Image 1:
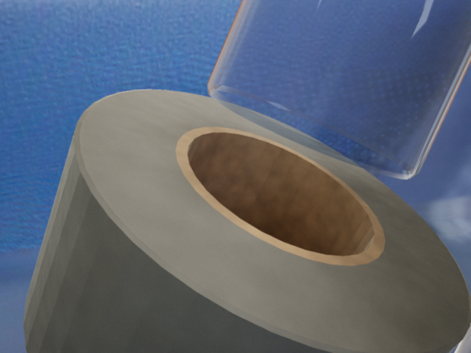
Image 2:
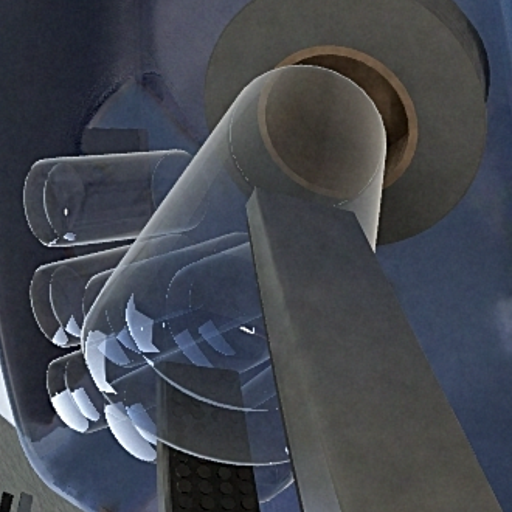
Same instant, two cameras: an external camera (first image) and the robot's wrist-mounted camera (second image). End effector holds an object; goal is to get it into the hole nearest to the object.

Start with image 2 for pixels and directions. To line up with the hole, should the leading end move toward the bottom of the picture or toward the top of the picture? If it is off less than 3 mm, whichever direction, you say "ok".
ok

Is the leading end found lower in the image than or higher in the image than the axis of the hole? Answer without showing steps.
Higher

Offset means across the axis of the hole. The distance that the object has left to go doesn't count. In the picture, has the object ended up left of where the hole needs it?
Yes

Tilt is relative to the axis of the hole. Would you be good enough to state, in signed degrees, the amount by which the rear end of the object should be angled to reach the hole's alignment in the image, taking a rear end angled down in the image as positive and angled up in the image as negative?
+3°

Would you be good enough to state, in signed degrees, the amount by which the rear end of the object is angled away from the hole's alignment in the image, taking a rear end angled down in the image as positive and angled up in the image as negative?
-3°

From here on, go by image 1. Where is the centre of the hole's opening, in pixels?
(282,185)

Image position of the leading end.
(308,131)

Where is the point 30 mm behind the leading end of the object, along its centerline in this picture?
(353,28)

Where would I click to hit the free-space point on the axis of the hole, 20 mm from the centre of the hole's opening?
(312,131)

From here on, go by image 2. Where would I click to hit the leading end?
(305,141)

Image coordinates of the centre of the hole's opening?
(334,126)

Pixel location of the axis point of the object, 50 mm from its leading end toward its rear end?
(279,208)

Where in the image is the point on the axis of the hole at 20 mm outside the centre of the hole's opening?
(320,147)

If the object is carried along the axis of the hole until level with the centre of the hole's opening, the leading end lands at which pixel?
(321,120)

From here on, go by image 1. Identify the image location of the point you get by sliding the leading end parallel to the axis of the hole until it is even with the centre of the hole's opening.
(275,191)

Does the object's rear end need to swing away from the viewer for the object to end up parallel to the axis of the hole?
No
